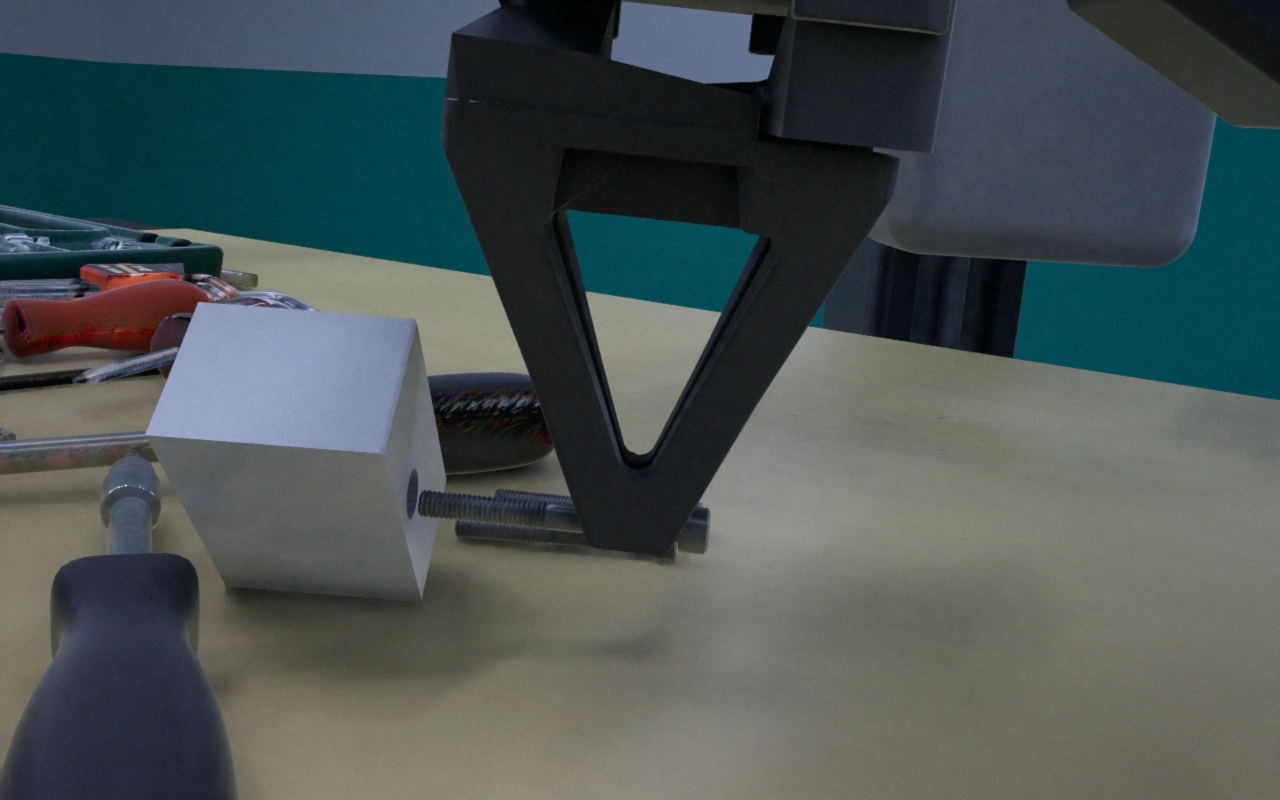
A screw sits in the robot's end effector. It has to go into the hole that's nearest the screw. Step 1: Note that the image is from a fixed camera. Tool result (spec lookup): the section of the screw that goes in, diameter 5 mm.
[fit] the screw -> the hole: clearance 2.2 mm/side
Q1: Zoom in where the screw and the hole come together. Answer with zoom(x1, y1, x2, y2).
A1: zoom(340, 420, 590, 670)
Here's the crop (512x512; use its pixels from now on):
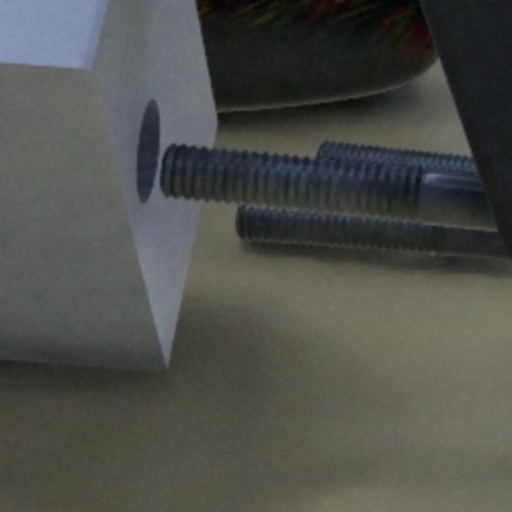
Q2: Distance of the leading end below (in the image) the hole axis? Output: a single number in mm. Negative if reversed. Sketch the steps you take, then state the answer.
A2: Leading end at (164, 170), hole at (148, 151)
Gap along the axis ≈ 2.2 mm
Pushed straight in, it lands at (140, 168)
Its miss has a component of 17.9 px down in the image
Scale that way ≈ 11.41 px/mm
Offset = 17.9 / 11.41 = 1.6 mm
=> 1.6
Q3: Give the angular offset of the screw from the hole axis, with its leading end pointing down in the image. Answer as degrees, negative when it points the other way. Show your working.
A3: Leading end at (164, 170)
20 mm back along its center line: (392, 192)
If it were straight, that would be at (392, 188)
The difference has a component of 4.4 px down in the image
At about 11.51 px/mm, that's 4.4 / 11.51 = 0.4 mm
Its rear end leans asin(0.4 / 20) = 1° that way, so its leading end points up in the image
=> -1
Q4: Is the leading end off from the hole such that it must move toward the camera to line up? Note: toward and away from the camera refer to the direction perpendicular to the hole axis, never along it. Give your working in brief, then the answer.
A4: Leading end at (164, 170), hole at (148, 151)
Gap along the axis ≈ 2.2 mm
Pushed straight in, it lands at (140, 168)
Its miss has a component of 6.6 px toward the camera
Scale that way ≈ 2.35 px/mm
Offset = 6.6 / 2.35 = 2.8 mm
=> no
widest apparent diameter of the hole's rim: 105 px
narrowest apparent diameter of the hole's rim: 22 px
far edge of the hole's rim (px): (159, 152)
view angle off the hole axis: 78 deg
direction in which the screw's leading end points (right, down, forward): [-1.00, -0.10, 0.01]
